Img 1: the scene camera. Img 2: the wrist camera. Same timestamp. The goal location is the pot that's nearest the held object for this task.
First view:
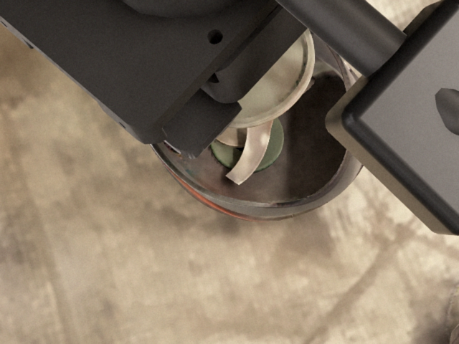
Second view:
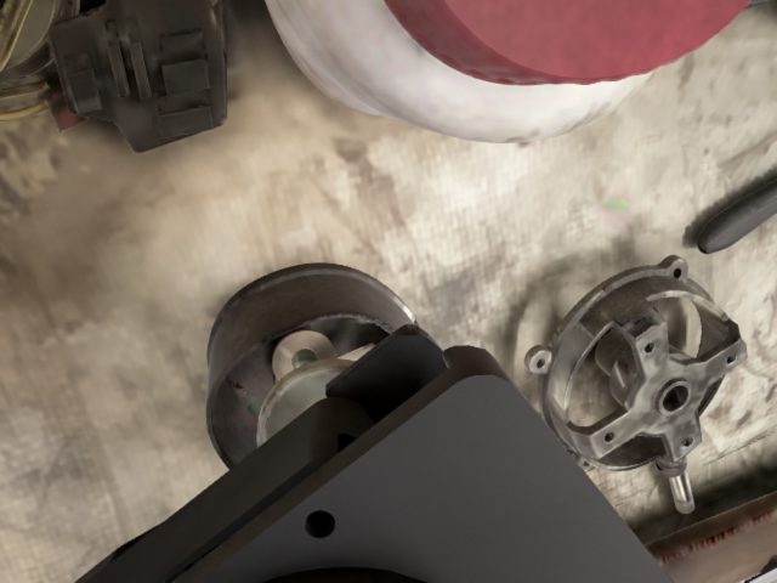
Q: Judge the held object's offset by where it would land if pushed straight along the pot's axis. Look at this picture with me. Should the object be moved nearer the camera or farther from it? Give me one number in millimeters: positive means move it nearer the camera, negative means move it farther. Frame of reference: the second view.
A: -9.0 mm
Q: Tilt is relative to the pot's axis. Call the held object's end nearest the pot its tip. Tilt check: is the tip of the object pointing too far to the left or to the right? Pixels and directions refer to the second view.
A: right
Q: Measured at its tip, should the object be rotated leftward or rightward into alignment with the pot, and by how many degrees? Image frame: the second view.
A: Leftward, 9°
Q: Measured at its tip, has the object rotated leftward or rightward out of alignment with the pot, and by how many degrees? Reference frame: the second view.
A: Rightward, 9°
